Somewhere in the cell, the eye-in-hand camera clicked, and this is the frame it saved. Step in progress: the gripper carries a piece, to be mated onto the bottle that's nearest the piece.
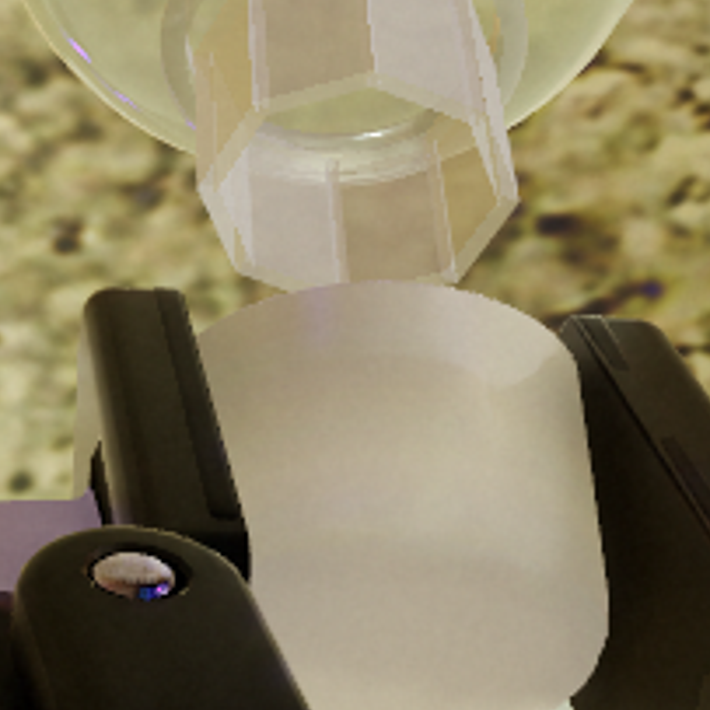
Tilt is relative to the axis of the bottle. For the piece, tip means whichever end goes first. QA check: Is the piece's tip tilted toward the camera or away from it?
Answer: The tip is tilted 11° toward the camera.
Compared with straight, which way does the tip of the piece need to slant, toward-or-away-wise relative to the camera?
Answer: Away from the camera
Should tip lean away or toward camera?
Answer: away
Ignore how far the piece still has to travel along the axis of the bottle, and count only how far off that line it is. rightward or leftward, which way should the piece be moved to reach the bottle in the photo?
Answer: rightward
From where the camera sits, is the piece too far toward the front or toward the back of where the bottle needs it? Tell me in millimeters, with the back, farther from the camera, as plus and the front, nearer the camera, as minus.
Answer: +2.6 mm
